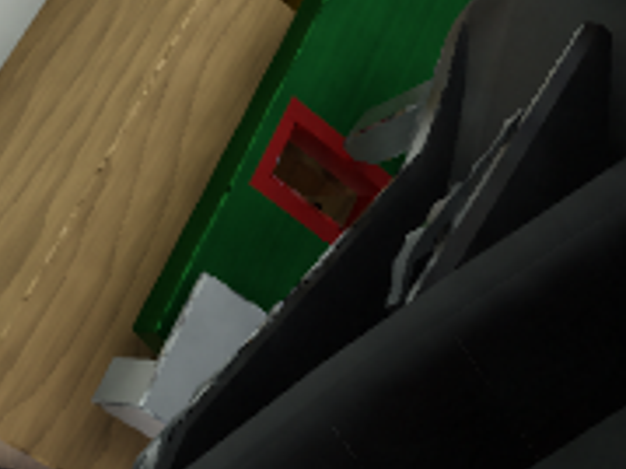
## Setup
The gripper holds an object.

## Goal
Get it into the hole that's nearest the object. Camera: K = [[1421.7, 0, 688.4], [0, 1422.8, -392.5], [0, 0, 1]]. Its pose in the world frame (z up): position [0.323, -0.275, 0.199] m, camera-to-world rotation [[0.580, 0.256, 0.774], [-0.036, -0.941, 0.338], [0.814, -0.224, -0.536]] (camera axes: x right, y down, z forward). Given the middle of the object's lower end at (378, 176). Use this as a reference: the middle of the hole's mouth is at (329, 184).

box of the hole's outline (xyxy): [274, 126, 381, 240]
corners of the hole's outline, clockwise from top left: (297, 126), (381, 193), (360, 240), (274, 174)
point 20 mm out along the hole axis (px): (438, 183)
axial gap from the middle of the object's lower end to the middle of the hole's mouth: 7 mm
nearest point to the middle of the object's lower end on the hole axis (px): (363, 184)

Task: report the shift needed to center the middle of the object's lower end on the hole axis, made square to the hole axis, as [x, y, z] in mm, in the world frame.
[-2.5, -0.8, 0.0]

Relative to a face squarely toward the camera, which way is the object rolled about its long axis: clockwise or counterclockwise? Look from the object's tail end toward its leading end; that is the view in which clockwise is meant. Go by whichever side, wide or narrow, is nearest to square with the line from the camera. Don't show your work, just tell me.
counterclockwise

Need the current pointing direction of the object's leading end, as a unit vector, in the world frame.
[0.05, -0.27, -0.96]

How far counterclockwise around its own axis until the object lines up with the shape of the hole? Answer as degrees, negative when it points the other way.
16

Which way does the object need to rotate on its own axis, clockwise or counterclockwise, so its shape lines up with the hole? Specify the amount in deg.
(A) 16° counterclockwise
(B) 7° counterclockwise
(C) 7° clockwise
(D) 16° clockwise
A

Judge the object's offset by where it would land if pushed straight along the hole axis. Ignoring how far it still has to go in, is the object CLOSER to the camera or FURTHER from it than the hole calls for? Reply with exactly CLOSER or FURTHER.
FURTHER

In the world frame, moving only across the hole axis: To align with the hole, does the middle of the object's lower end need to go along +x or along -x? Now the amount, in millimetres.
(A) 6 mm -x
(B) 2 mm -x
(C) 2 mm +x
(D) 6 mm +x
B

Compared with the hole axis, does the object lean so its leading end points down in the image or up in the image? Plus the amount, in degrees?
down, 15°

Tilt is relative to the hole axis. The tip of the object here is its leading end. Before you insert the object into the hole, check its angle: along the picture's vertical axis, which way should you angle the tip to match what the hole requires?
Up
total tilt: 16°
